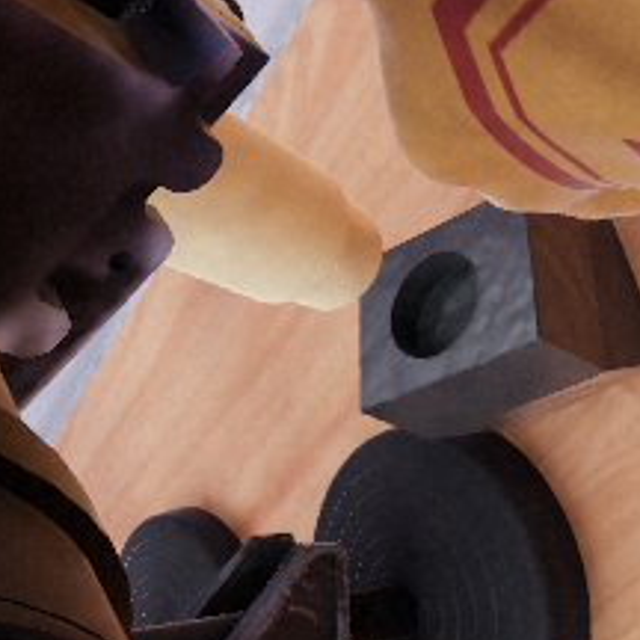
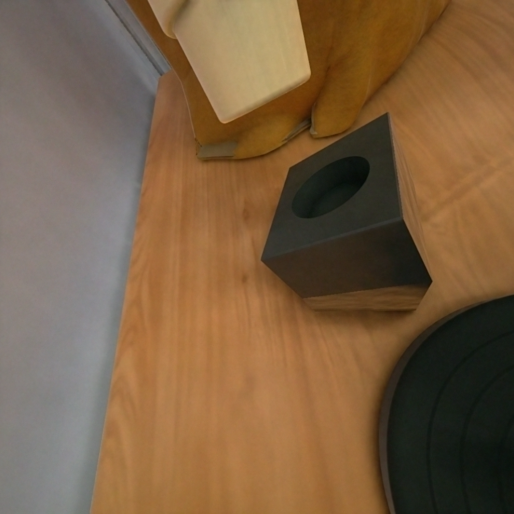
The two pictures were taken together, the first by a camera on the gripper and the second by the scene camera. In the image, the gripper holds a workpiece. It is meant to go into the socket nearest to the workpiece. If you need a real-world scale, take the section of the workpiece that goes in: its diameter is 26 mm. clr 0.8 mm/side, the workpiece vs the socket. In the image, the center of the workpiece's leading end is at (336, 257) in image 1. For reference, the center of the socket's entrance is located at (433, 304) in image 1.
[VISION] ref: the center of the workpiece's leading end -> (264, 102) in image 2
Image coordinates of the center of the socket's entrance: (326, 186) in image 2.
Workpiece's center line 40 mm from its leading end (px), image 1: (234, 207)
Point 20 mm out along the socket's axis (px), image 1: (378, 275)
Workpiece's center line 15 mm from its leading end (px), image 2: (239, 31)
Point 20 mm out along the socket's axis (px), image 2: (293, 135)
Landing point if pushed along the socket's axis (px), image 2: (323, 191)
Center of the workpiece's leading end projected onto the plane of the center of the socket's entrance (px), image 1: (427, 304)
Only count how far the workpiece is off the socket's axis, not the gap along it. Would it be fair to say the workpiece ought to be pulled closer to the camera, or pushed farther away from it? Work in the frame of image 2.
pushed
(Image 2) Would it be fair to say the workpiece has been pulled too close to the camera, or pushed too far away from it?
pulled
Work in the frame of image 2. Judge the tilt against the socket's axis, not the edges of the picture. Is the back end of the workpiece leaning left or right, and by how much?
Right, 15°
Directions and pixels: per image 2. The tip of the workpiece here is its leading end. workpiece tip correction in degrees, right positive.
15
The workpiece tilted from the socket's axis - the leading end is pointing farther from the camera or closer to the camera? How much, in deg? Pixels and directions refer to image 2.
Closer, 7°
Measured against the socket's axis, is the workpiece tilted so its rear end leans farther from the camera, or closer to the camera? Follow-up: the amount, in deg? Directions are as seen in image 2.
Farther, 7°
